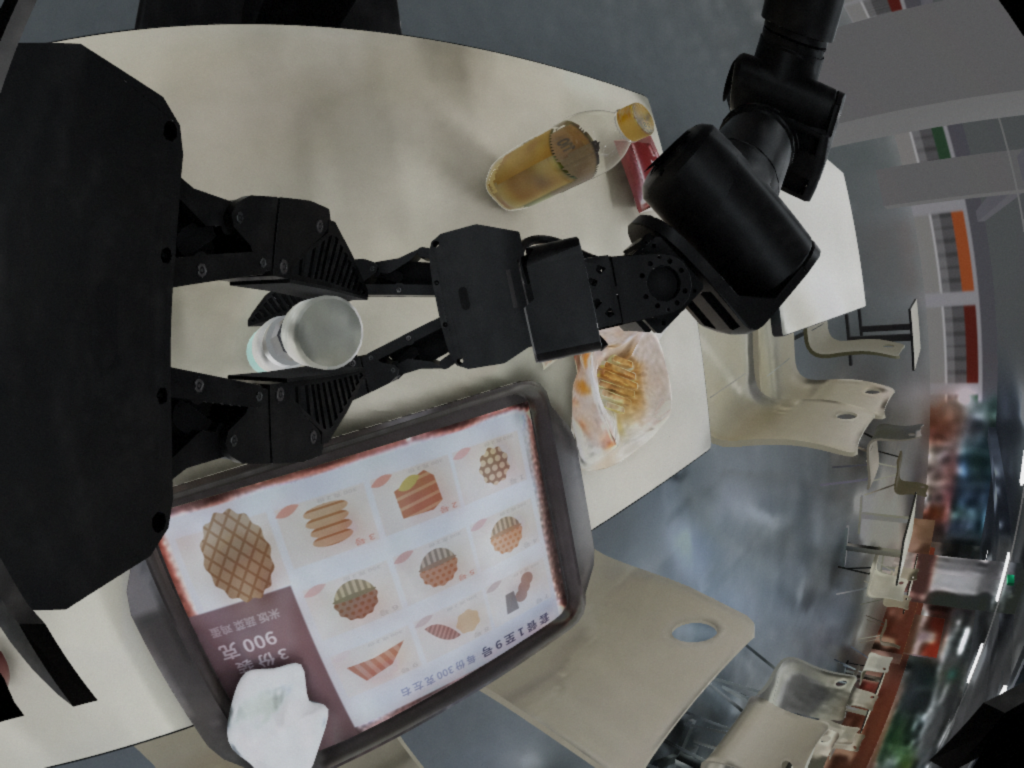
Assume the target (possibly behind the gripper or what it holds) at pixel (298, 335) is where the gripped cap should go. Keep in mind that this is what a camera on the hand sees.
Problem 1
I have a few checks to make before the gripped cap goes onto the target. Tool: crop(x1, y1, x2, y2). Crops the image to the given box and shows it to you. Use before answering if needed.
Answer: crop(230, 290, 370, 430)
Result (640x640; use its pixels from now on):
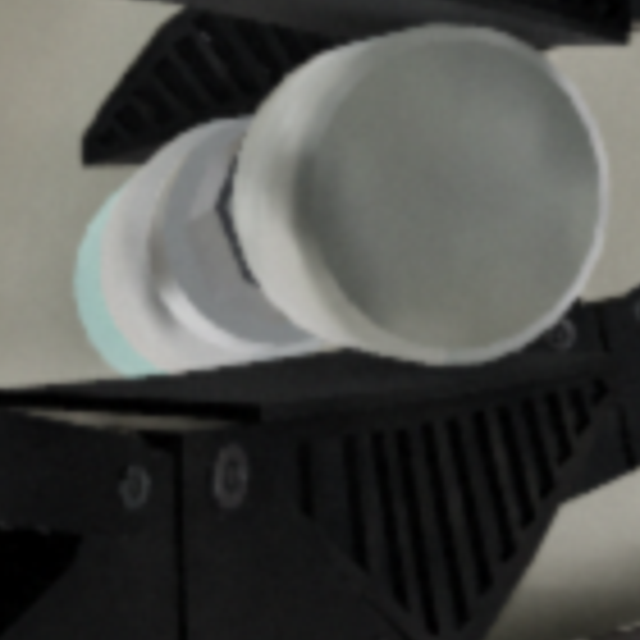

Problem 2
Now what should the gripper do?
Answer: Tilt the gripped cap's back end 7 degrees up in the image, pivoting on its leading end. Move the gripped cap 5 mm right and 5 mm up in the image. Then slide it straight on.

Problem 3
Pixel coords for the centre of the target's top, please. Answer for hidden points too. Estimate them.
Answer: [314, 206]

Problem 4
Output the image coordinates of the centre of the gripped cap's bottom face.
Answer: [380, 195]

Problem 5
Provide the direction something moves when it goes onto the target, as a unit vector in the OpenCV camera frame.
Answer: [-0.62, 0.03, 0.79]

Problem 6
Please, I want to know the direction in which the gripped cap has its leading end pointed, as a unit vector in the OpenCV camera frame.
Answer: [-0.64, -0.09, 0.77]

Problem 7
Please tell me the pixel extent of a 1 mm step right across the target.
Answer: 7.9

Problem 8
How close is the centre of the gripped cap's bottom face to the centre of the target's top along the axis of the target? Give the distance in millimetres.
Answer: Can't tell exactly from nearly end-on: about 45 to 74 mm. A look from the side would settle it.

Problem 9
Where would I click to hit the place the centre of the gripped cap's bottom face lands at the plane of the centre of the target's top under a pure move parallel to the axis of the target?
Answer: [275, 249]
